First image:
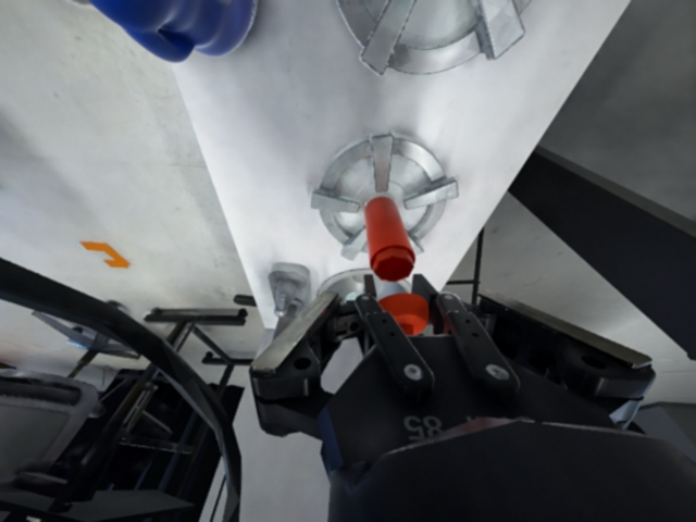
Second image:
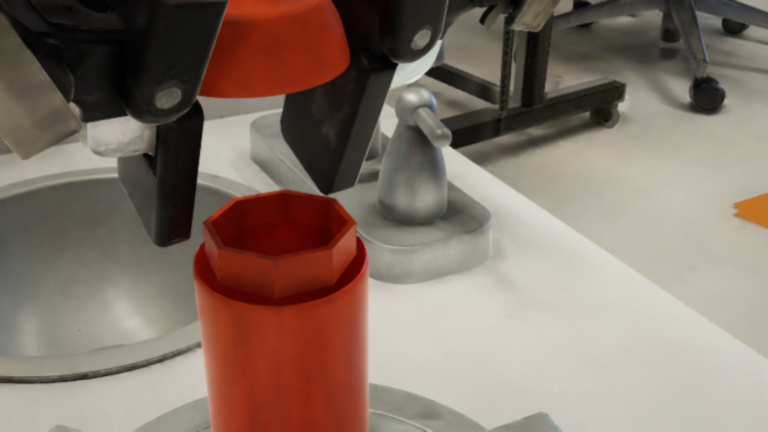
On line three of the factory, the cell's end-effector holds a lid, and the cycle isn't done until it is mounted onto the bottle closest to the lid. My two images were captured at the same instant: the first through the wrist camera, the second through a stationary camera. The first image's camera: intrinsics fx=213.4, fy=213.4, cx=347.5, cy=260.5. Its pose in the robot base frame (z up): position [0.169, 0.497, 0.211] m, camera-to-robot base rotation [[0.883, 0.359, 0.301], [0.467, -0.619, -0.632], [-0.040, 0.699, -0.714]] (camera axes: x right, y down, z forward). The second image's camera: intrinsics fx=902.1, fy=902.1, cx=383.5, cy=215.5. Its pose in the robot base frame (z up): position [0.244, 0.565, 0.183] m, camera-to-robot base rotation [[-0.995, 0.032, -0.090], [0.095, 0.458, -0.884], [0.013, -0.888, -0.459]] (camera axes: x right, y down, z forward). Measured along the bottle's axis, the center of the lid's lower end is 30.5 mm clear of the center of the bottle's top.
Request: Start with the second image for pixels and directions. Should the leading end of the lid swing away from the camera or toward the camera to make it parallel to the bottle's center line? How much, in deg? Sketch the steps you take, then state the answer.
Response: If it were straight, the lid would be seen about 72° from end-on
It's seen about 71° from end-on
Its back end leans 72 - 71 = 1° toward the camera, so its leading end points away from the camera
Final answer: toward, 1 degree
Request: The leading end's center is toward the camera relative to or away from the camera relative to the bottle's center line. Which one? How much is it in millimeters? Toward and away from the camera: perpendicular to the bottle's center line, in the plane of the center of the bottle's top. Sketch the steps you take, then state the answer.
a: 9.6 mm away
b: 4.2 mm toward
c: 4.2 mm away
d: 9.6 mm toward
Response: The second image: leading end at (252, 64), bottle at (279, 222)
The first image: leading end at (399, 309), bottle at (393, 269)
Let g be the gap along the axis, d the offset away from the second image's camera, and s the offset to the right in the second image
s ≈ -3.4 mm
In the second image it looks 29.0 mm out along the axis: 0.89 g + 0.46 d + 0.01 s = 29.0
In the first image it looks -0.1 mm across the axis (right is positive): -0.64 d - 0.77 s = -0.1
Solving: g = 30.4 mm, d = 4.2 mm
Final answer: c
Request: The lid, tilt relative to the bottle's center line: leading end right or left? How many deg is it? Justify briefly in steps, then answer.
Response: Leading end at (252, 64)
10 mm back along its center line: (248, 9)
If it were straight, that would be at (249, 9)
The difference has a component of 1.2 px left
At about 5.72 px/mm, that's 1.2 / 5.72 = 0.2 mm
Its back end leans asin(0.2 / 10) = 1° that way, so its leading end points right
Final answer: right, 1 degree
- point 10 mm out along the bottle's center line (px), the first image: (395, 279)
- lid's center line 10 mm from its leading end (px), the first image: (402, 323)
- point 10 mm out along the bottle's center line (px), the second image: (276, 175)
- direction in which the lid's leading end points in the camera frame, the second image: [0.01, 0.88, 0.48]
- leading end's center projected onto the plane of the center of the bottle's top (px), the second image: (261, 213)
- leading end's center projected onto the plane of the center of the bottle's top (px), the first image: (394, 274)
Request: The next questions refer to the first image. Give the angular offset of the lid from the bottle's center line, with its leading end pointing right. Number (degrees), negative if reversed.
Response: -1
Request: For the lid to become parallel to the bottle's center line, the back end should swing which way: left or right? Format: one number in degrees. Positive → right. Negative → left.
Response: -1
